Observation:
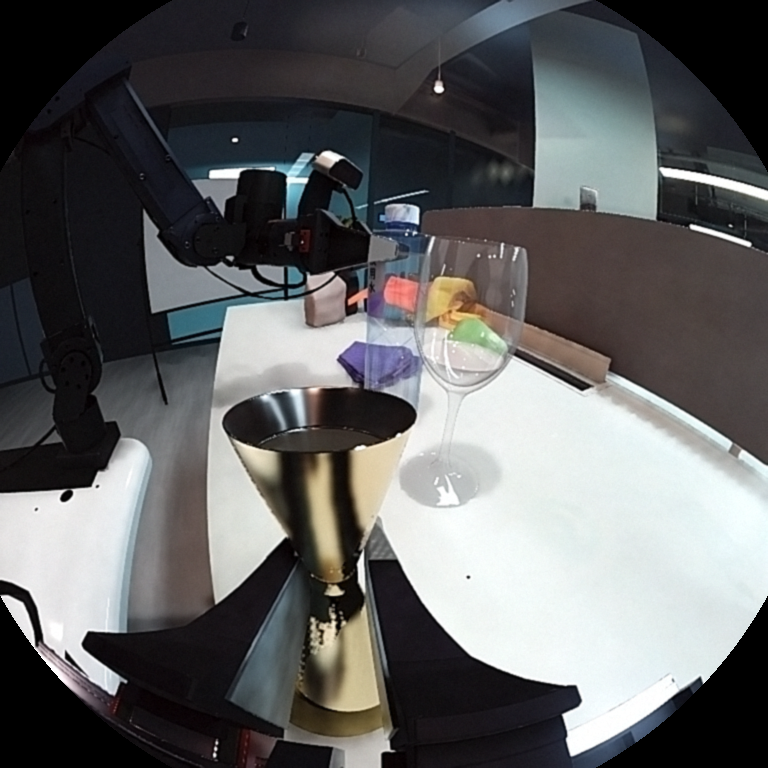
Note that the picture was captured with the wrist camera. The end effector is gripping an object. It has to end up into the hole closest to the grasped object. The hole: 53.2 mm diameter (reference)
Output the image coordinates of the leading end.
x=347, y=662
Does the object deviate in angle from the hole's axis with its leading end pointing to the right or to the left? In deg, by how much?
2° right
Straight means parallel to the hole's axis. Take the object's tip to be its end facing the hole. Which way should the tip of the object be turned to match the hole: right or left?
Left
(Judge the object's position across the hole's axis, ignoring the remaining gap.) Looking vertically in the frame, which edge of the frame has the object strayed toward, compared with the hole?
The bottom edge
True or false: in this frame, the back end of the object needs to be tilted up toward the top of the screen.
False
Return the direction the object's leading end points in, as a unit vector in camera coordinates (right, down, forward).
[-0.02, 0.97, 0.23]
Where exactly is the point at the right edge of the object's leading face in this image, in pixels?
x=405, y=663
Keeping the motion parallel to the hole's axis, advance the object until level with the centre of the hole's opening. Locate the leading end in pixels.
x=348, y=667
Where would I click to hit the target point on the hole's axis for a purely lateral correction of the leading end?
x=333, y=659
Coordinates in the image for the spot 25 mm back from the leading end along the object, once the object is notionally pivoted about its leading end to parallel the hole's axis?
x=344, y=651
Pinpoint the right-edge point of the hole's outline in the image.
x=389, y=667
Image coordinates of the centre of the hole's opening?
x=336, y=664
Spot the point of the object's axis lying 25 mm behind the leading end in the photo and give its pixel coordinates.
x=343, y=639
